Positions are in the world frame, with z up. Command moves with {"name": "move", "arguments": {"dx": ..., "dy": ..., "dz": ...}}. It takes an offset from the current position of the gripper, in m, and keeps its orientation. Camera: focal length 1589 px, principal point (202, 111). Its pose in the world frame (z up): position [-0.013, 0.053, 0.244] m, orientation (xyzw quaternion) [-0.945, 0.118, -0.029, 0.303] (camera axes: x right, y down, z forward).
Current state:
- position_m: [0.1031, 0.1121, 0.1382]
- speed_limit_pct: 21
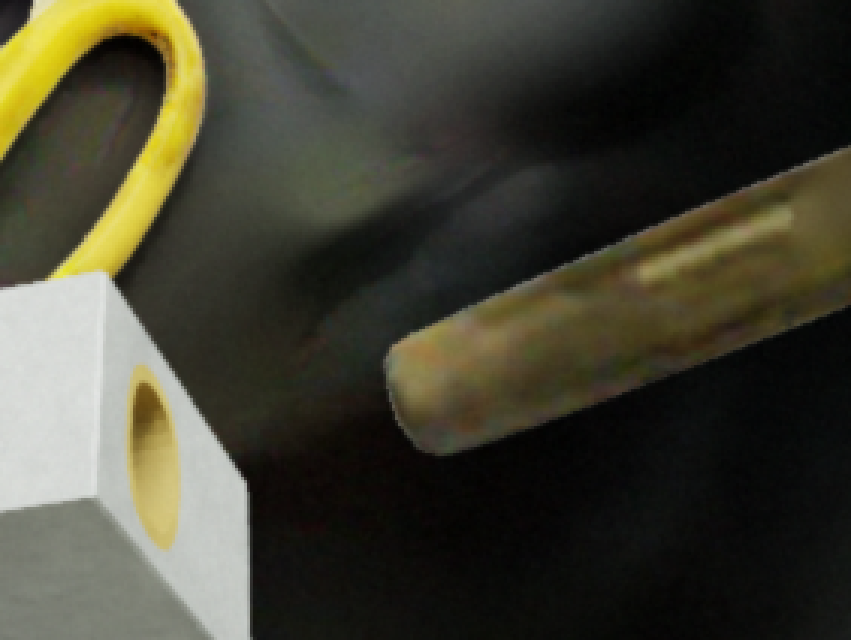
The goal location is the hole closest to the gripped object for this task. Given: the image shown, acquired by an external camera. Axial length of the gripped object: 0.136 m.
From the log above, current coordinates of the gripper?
[0.1031, 0.1121, 0.1382]
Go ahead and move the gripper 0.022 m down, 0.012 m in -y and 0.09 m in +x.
{"name": "move", "arguments": {"dx": 0.0900, "dy": -0.0120, "dz": -0.0220}}
